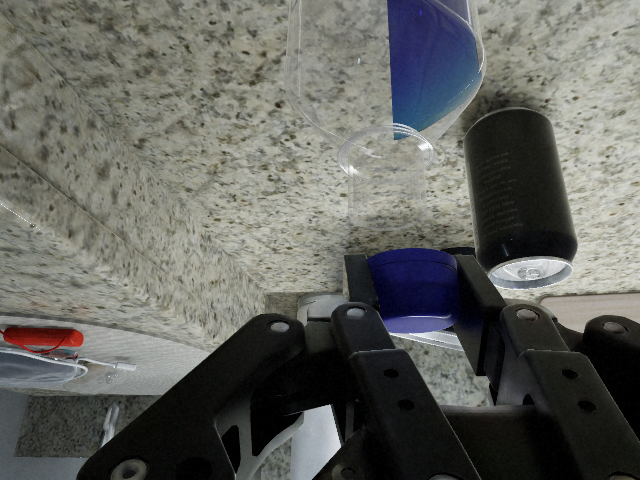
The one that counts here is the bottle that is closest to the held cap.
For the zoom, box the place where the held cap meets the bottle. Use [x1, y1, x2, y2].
[300, 120, 520, 340]
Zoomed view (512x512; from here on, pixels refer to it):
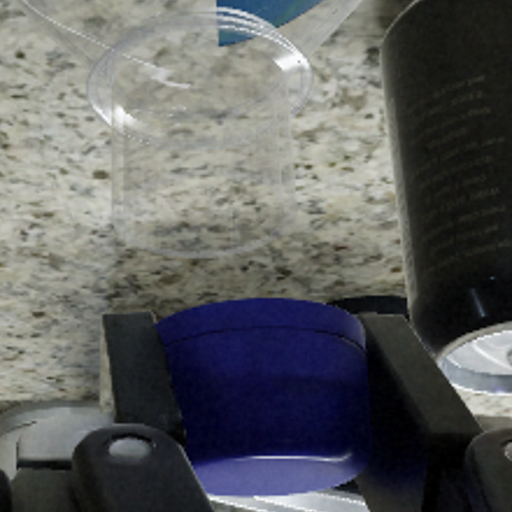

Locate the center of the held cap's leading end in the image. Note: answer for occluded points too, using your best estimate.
(252, 336)

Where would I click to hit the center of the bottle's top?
(203, 216)

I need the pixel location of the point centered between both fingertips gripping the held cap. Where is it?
(243, 373)

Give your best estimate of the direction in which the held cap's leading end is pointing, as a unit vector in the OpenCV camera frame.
[0.01, -0.92, 0.38]

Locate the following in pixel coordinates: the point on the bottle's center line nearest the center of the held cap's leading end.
(207, 309)

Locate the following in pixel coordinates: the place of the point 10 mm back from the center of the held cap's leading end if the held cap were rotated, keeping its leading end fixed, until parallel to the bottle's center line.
(255, 404)

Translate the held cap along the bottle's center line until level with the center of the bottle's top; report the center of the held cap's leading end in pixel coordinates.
(247, 246)

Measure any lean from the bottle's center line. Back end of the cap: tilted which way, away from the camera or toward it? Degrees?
Away from the camera, 3°

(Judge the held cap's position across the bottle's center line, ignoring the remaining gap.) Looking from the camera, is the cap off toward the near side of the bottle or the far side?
Far side

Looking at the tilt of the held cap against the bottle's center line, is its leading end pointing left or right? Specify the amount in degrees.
1 deg left

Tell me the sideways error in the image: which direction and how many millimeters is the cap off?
Right, 5.8 mm

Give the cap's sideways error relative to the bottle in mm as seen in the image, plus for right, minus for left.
+5.8 mm
